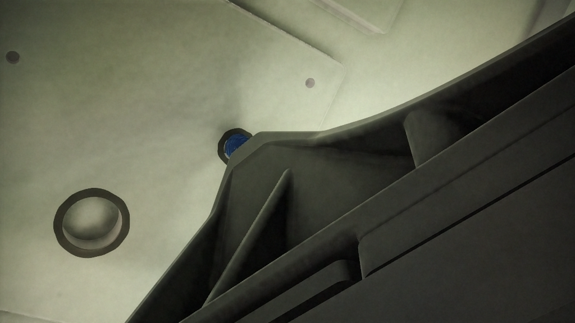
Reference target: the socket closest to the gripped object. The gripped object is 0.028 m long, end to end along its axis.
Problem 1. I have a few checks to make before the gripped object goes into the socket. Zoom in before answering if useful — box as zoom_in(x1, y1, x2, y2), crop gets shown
zoom_in(180, 100, 280, 200)
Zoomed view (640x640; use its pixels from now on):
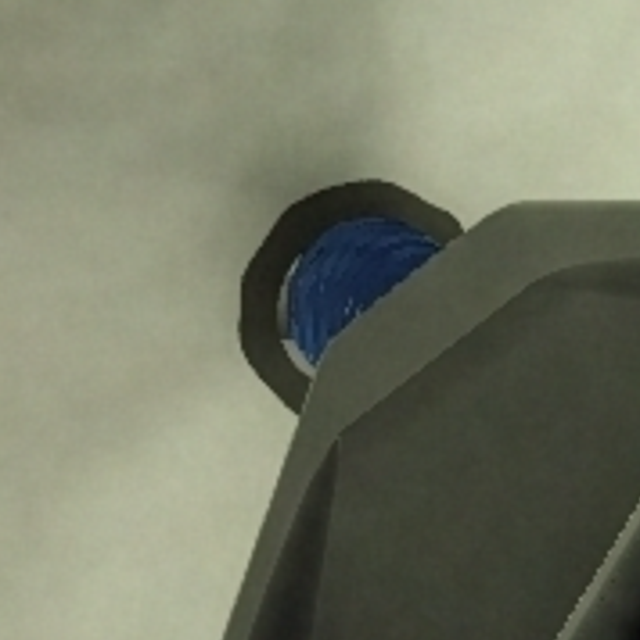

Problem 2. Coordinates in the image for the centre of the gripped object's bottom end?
(363, 296)

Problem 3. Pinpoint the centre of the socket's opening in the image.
(362, 306)

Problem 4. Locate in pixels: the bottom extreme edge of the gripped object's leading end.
(366, 379)

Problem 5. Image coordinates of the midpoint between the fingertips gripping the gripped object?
(551, 366)

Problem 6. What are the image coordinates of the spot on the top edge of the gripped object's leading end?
(361, 212)

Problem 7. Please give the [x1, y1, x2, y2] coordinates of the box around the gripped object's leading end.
[280, 212, 445, 379]

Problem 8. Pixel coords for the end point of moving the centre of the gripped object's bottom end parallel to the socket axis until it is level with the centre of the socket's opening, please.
(329, 269)

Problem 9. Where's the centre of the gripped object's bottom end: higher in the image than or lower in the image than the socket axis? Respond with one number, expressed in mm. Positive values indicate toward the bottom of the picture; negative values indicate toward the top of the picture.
-2

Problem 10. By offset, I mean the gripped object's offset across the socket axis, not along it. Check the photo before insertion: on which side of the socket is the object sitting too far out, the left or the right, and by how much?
The left, 2 mm

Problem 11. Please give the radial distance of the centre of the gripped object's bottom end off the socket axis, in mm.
3
